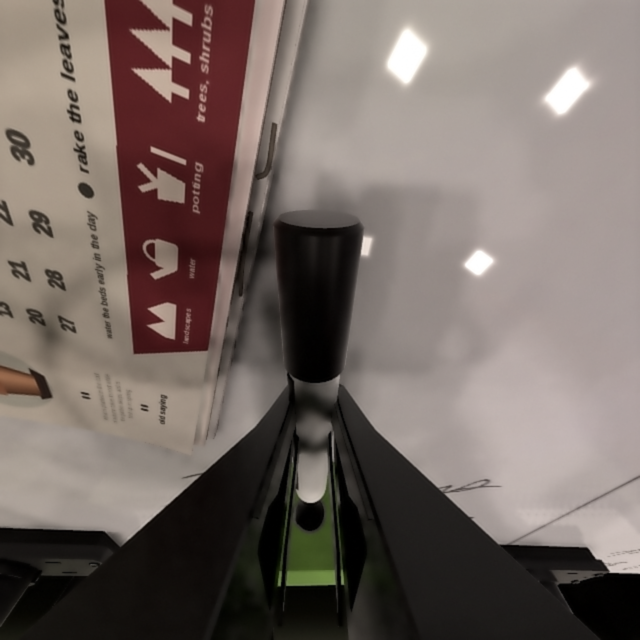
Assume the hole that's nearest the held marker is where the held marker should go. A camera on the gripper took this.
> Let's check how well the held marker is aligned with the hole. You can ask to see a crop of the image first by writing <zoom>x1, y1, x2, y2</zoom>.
<zoom>230, 400, 390, 560</zoom>
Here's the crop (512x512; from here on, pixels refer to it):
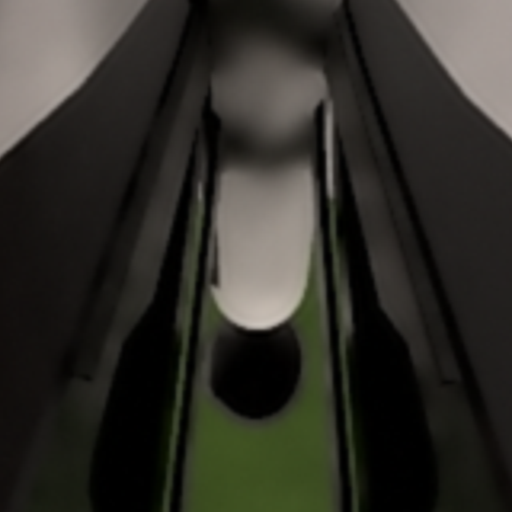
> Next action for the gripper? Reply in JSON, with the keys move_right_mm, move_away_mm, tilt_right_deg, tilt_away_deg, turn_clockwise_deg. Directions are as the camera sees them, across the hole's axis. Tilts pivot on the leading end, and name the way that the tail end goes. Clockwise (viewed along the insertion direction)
{"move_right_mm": 0.0, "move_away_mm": -2.4, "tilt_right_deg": 0, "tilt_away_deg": 2, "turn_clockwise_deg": 0}
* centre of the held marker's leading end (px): [258, 273]
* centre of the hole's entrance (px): [254, 361]
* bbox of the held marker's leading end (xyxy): [209, 220, 306, 332]
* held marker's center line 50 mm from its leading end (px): [263, 121]
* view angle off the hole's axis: 17 degrees
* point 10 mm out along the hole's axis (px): [255, 340]
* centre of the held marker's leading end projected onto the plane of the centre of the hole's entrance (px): [255, 345]
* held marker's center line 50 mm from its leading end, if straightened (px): [265, 109]
